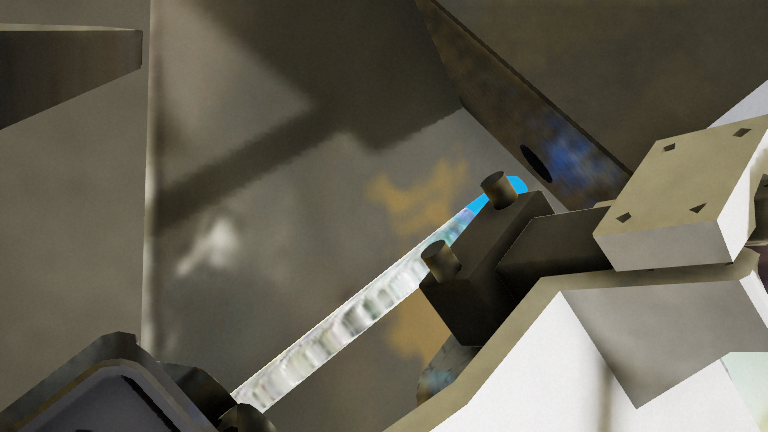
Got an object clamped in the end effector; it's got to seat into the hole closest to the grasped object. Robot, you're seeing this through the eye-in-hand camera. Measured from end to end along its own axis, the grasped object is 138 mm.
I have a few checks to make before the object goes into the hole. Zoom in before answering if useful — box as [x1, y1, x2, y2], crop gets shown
[410, 90, 600, 280]
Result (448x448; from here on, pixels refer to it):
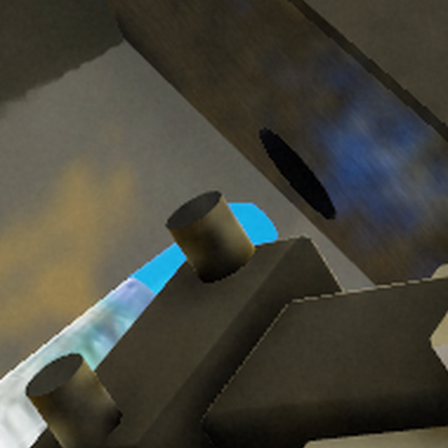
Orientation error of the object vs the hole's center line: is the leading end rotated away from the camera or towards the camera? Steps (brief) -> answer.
If it were straight, the object would be seen about 80° from end-on
It's seen about 72° from end-on
Its rear end leans 80 - 72 = 8° towards the camera, so its leading end points away from the camera
=> Away
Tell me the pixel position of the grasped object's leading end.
(261, 221)
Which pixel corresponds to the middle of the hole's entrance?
(297, 173)
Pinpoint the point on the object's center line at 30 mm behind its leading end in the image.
(43, 395)
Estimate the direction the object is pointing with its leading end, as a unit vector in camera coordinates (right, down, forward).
[0.78, -0.61, 0.14]
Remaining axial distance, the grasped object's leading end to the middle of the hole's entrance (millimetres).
6.7 mm
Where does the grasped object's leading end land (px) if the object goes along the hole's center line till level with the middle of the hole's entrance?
(310, 182)
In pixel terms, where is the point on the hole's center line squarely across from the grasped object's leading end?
(248, 212)
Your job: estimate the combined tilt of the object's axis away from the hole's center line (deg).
8°
